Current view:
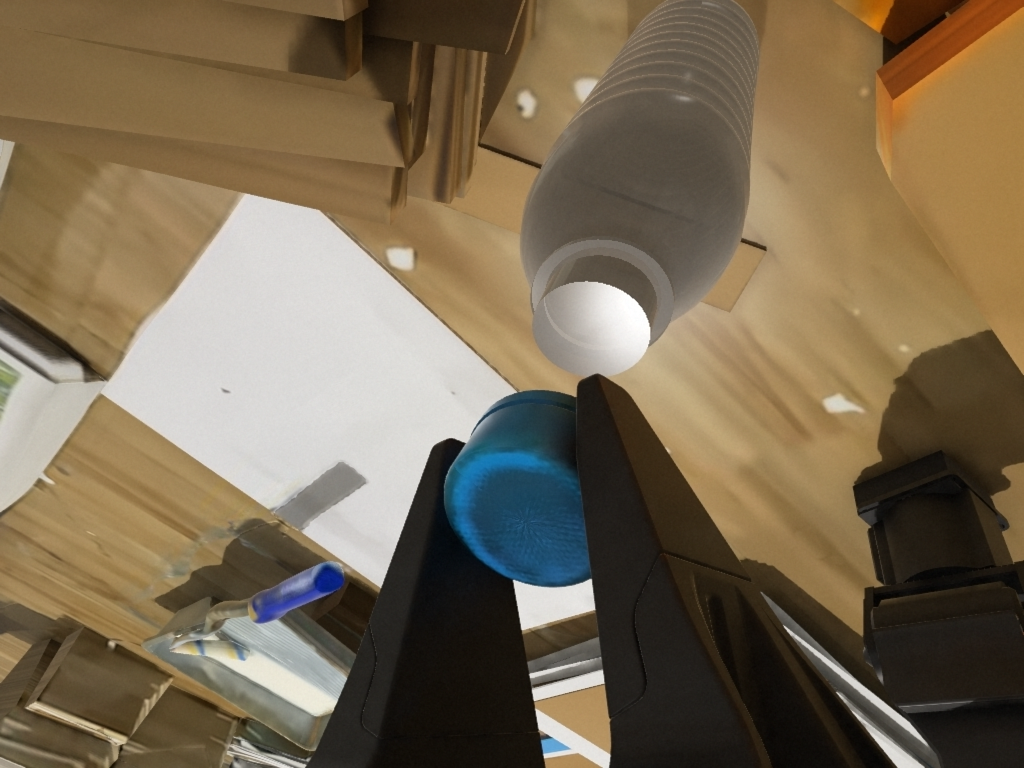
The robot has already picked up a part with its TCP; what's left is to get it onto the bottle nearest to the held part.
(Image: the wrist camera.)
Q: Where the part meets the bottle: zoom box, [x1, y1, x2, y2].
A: [410, 220, 790, 600]
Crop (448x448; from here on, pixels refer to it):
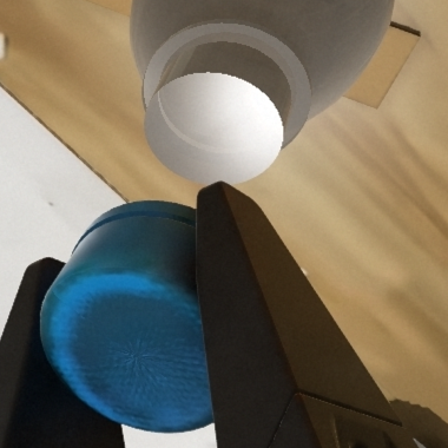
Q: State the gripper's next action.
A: Swing the part's tail end 7° to the right and 9° away from the viewer, pivoting on its leading end. Shift the part 4.4 mm toward the viewer. Then slide it straight on.
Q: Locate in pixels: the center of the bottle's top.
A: (211, 132)
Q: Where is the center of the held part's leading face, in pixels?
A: (169, 288)
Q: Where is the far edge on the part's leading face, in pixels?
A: (149, 358)
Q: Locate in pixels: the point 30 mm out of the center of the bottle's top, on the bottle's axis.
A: (183, 244)
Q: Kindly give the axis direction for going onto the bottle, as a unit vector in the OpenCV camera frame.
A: [0.24, -0.65, 0.72]
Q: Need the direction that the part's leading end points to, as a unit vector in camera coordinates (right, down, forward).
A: [0.33, -0.49, 0.81]
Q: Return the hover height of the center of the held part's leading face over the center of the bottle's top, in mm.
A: 35.8
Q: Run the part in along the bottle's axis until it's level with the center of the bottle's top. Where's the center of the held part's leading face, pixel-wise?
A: (205, 150)
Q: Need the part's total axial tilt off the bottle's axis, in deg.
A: 11
